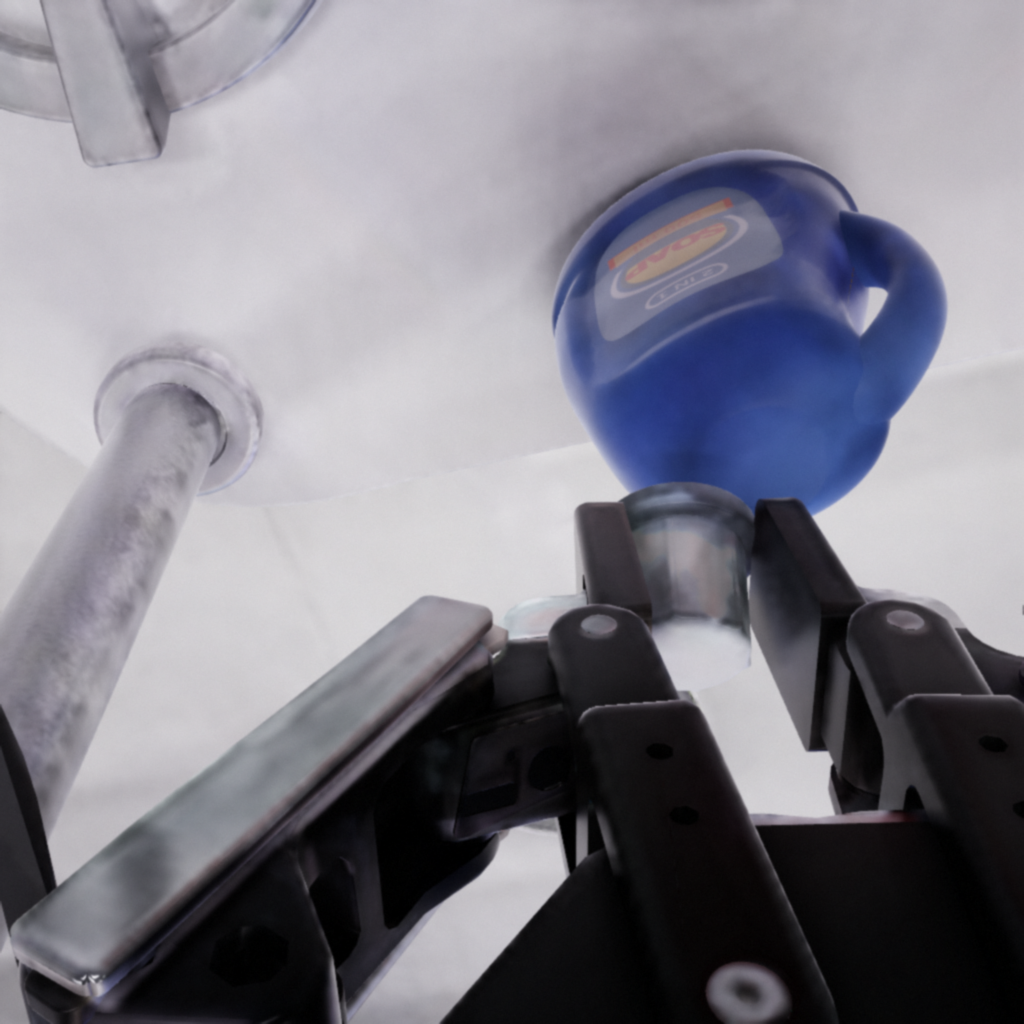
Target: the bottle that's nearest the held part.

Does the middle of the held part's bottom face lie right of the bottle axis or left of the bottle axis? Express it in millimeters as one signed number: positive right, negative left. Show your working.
Leading end at [676, 535], bottle at [765, 466]
Gap along the axis ≈ 12.9 mm
Pushed straight on, it lands at [667, 494]
Its miss has a component of 101.8 px left
Scale that way ≈ 5.95 px/mm
Offset = 101.8 / 5.95 = 17.1 mm
Final answer: -17.1
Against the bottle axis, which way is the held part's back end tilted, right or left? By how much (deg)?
left, 7°
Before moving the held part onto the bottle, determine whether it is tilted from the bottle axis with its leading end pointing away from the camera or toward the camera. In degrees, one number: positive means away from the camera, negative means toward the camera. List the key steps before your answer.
Leading end at [676, 535]
20 mm back along its center line: [684, 635]
If it were straight, that would be at [693, 610]
The difference has a component of 25.1 px away from the camera
At about 5.31 px/mm, that's 25.1 / 5.31 = 4.7 mm
Its back end leans asin(4.7 / 20) = 14° that way, so its leading end points toward the camera
Final answer: -14
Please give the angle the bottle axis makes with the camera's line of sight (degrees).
32°
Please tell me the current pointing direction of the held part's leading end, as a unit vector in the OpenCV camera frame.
[0.04, -0.74, 0.67]
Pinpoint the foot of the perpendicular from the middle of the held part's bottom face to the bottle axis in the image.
[780, 507]
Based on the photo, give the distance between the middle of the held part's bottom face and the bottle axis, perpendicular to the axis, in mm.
17.1 mm
